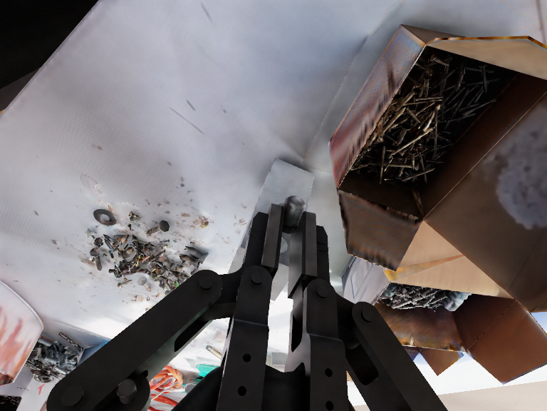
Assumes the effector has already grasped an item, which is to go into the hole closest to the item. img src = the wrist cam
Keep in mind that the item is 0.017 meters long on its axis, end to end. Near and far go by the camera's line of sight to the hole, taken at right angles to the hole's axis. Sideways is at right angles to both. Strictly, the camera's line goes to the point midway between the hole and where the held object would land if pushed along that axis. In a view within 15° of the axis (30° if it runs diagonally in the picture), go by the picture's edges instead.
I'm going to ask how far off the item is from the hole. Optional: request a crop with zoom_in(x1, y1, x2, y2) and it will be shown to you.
zoom_in(220, 180, 330, 290)
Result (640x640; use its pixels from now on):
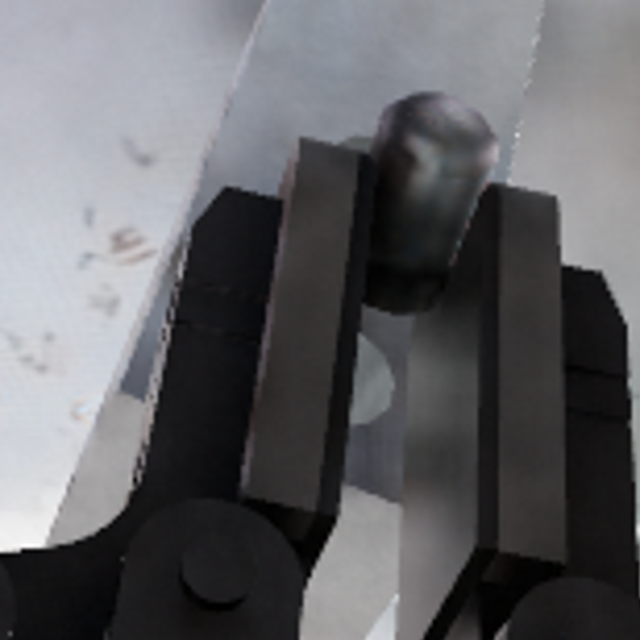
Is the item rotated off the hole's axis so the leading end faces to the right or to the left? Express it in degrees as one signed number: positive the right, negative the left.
7
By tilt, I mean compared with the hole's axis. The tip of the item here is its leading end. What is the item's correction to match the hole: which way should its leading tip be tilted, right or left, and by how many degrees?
Left, 7 degrees
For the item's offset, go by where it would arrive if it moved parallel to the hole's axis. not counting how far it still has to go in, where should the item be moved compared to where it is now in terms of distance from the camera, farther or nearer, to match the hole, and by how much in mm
farther, 3 mm
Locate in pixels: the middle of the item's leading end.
(388, 273)
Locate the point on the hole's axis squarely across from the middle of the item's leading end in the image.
(397, 253)
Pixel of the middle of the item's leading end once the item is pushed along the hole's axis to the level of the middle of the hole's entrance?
(322, 390)
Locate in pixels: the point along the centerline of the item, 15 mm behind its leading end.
(437, 140)
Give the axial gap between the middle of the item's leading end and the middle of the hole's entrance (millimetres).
17 mm
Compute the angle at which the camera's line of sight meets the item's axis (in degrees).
50°
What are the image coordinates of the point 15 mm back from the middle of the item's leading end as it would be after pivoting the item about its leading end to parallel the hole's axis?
(455, 153)
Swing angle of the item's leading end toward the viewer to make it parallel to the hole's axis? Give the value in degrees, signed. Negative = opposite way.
-2
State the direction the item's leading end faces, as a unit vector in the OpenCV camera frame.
[-0.24, 0.76, 0.60]
